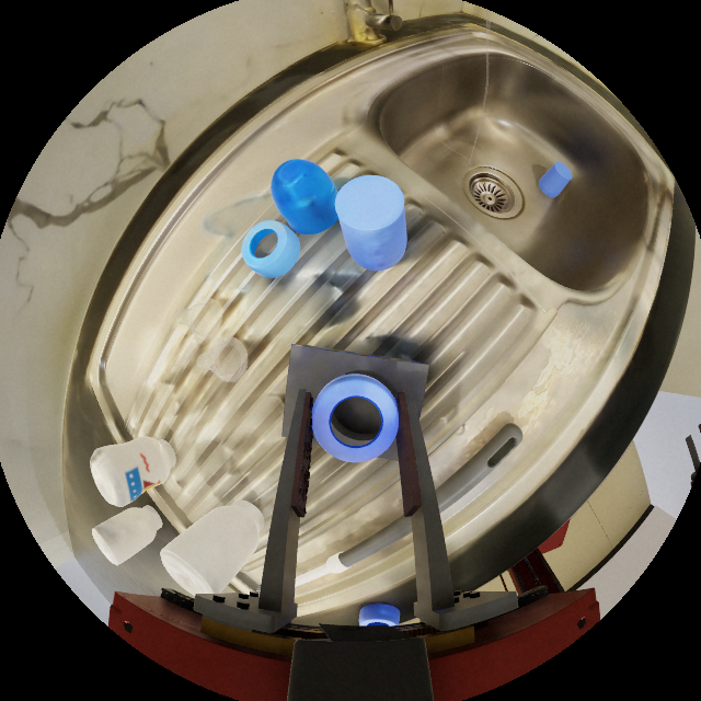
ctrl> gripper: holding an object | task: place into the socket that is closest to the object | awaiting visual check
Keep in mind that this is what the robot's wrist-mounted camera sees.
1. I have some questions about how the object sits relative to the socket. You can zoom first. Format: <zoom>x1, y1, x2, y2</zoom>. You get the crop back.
<zoom>290, 350, 420, 480</zoom>
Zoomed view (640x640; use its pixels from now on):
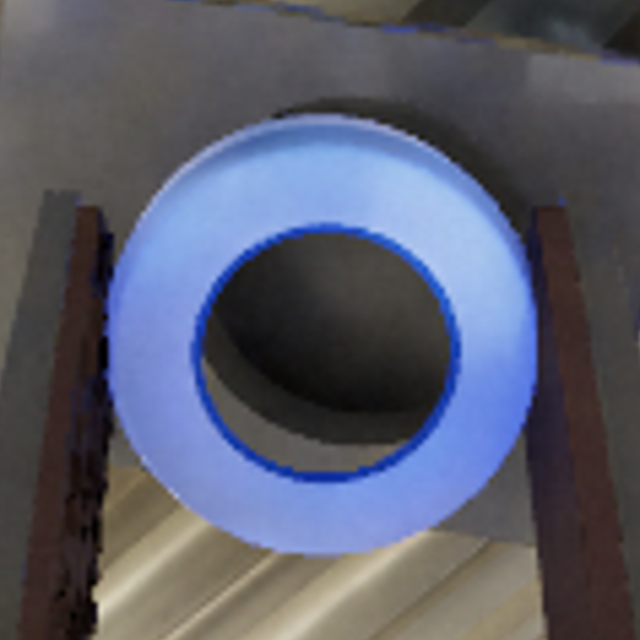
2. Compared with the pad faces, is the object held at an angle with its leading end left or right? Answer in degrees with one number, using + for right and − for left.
-1
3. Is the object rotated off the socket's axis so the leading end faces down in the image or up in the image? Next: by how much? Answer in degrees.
5° down
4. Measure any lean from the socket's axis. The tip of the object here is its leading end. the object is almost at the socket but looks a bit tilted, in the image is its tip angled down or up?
its tip is angled down.
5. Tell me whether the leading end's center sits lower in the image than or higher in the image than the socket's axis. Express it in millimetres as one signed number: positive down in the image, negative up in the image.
-0.1
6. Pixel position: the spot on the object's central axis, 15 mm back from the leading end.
(324, 344)
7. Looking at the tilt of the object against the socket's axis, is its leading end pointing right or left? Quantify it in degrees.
10° left
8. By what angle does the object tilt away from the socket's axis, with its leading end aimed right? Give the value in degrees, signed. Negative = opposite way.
-10
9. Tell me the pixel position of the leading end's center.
(319, 319)
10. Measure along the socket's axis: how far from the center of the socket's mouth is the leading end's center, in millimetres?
Can't tell exactly from nearly end-on: probably 9 to 25 mm. A side view would help.
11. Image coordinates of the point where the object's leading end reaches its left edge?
(115, 314)
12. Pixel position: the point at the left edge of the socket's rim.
(178, 269)
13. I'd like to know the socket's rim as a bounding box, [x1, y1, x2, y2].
[178, 97, 536, 445]
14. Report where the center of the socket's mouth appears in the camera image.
(354, 277)
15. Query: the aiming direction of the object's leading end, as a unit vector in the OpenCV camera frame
[-0.01, 0.09, 1.00]
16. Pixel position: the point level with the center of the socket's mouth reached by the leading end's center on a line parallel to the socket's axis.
(345, 276)
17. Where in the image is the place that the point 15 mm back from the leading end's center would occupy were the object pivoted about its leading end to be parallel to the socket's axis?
(296, 358)
